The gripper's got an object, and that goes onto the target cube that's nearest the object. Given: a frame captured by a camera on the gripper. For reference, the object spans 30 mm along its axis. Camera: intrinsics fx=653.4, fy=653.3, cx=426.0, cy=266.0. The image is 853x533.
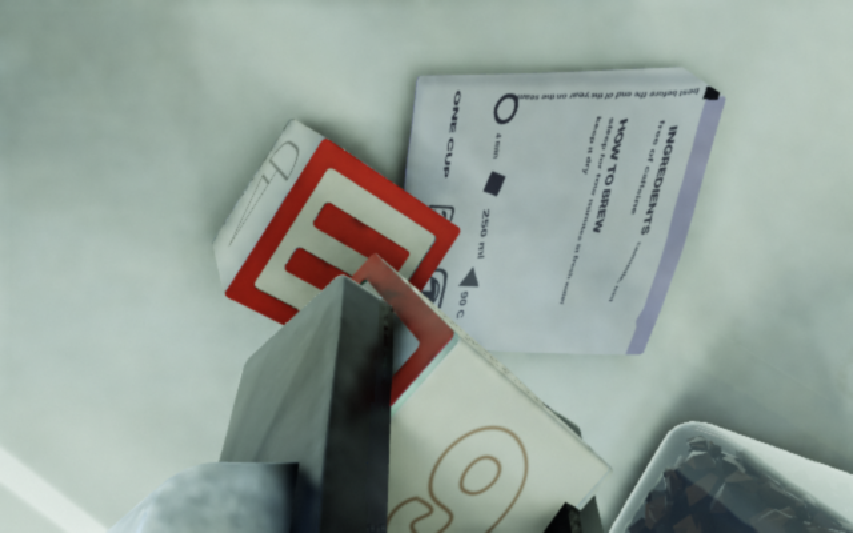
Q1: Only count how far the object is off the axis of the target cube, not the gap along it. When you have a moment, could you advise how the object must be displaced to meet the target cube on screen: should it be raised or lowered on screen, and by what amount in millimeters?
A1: Raised, 14.6 mm
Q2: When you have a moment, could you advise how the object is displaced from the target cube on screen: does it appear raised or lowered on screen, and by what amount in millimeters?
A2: Lowered, 14.6 mm
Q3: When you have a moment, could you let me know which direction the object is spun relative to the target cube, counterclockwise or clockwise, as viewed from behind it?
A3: Clockwise
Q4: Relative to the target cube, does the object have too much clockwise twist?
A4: Yes.
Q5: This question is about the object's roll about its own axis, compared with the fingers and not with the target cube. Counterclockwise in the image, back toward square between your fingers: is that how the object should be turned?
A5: Yes
